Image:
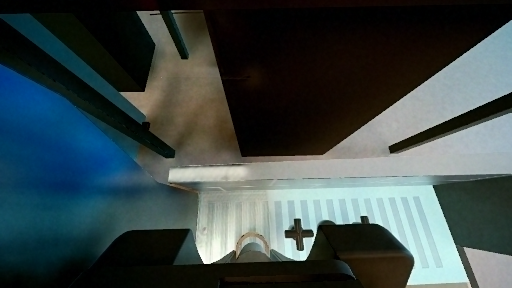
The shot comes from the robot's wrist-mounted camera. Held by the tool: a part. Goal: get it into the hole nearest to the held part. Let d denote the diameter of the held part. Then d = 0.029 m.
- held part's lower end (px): (252, 257)
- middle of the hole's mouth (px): (252, 252)
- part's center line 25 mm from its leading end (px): (252, 261)
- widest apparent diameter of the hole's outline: 32 px
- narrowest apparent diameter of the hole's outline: 27 px
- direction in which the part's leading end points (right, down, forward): [-0.03, 0.46, 0.89]
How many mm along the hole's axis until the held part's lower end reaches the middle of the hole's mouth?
Hard to tell when looking along the axis: roughly 4 to 29 mm. A side view would help.
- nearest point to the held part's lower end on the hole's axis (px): (252, 256)
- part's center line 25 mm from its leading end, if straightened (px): (253, 265)
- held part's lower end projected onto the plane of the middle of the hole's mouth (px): (252, 253)
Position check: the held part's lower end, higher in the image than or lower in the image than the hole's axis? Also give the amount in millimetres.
lower, 1.5 mm
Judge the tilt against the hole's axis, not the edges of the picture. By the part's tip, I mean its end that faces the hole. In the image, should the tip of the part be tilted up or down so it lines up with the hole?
up
